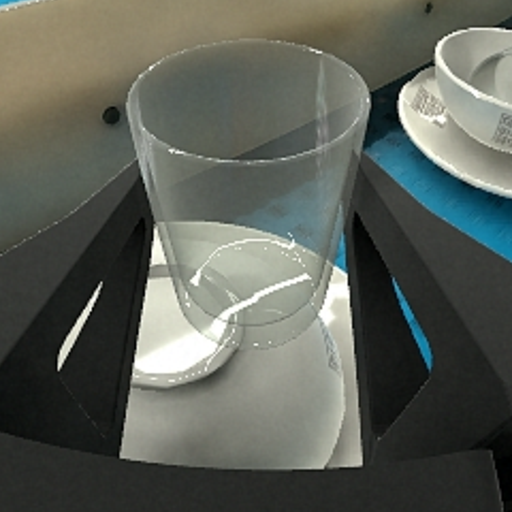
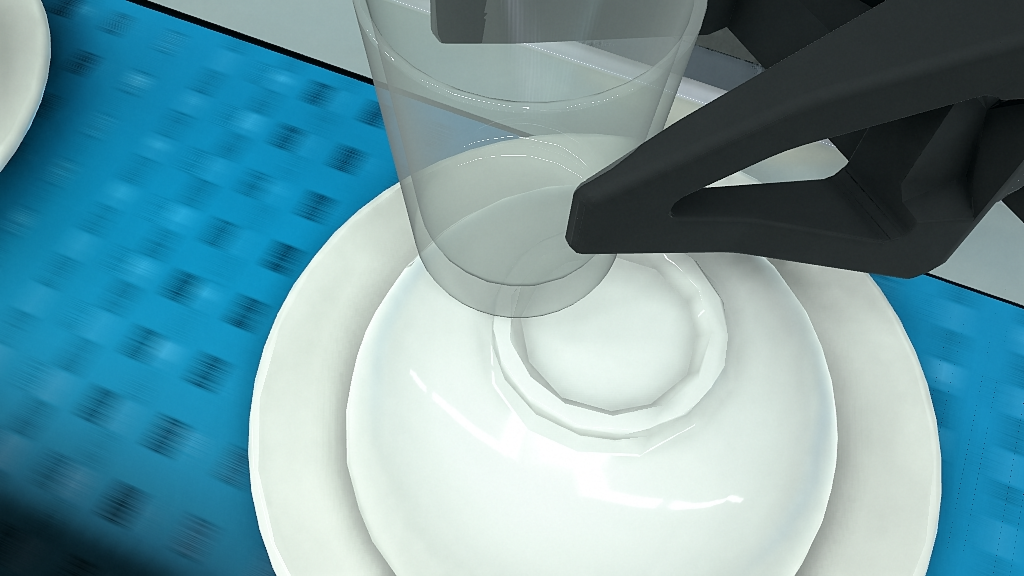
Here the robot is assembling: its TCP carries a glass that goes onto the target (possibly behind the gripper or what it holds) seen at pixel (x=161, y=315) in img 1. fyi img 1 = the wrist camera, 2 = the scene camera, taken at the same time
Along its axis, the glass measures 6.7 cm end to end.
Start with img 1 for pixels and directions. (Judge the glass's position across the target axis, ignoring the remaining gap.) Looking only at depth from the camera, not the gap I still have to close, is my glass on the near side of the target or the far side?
It's on the far side.
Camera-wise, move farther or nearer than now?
Nearer
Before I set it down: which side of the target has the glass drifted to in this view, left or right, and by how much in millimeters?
Right, 25.3 millimeters
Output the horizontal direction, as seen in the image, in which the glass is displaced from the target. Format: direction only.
right
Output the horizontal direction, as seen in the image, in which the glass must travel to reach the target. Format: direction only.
left
